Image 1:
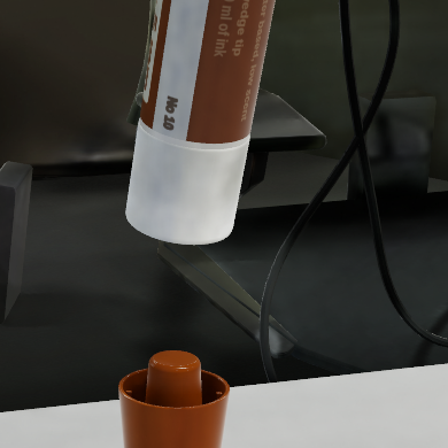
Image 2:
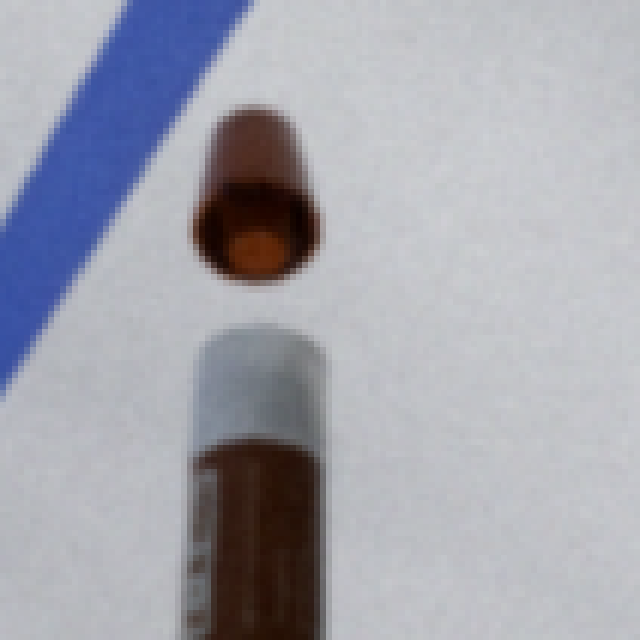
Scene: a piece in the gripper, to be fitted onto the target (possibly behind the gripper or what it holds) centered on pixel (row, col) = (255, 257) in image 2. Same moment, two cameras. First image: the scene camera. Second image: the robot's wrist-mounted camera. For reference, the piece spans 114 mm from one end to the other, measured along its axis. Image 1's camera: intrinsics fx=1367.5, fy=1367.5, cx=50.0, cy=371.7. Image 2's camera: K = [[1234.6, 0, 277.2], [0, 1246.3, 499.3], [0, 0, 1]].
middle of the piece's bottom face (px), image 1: (178, 221)
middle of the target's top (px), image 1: (174, 358)
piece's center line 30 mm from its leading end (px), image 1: (208, 43)
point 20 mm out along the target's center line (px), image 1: (177, 245)
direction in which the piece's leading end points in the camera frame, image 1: [-0.10, 0.85, 0.52]
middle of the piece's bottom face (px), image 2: (261, 366)
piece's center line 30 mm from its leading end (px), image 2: (255, 569)
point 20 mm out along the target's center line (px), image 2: (259, 346)
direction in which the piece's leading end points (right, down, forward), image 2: [0.02, -0.86, 0.51]
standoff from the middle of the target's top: 24.1 mm
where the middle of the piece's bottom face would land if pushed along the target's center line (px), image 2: (258, 254)
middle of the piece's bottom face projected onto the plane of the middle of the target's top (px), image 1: (175, 357)
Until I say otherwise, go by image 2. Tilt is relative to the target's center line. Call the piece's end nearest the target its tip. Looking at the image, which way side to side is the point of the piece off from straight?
Right
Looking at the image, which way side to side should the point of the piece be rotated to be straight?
Left
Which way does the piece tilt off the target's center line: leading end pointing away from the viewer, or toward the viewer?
toward
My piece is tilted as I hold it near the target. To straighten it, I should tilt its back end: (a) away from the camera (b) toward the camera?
b
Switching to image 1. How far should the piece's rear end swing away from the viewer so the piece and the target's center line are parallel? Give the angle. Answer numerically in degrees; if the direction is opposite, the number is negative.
9
